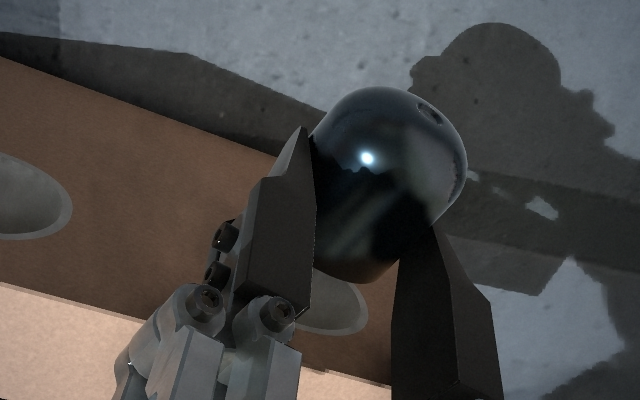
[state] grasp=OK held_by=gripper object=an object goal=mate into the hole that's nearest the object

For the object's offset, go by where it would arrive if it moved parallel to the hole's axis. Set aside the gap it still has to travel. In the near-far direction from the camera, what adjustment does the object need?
Move it nearer the camera.

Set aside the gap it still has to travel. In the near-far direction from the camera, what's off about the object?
It's too far from the camera.

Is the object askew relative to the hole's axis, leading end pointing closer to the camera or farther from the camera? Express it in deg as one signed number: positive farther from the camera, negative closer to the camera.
7

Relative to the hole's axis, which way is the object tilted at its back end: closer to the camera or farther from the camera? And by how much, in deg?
closer, 7°

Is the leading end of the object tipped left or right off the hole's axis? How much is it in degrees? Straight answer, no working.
left, 11°

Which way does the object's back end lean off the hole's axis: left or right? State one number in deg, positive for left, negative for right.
-11
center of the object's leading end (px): x=325, y=231
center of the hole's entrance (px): x=294, y=284
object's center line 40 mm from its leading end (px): x=425, y=119
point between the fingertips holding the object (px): x=358, y=170
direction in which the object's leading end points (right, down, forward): [-0.56, 0.66, 0.51]

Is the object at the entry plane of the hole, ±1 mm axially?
no
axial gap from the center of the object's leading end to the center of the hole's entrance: 15 mm
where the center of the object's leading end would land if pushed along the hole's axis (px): x=300, y=276
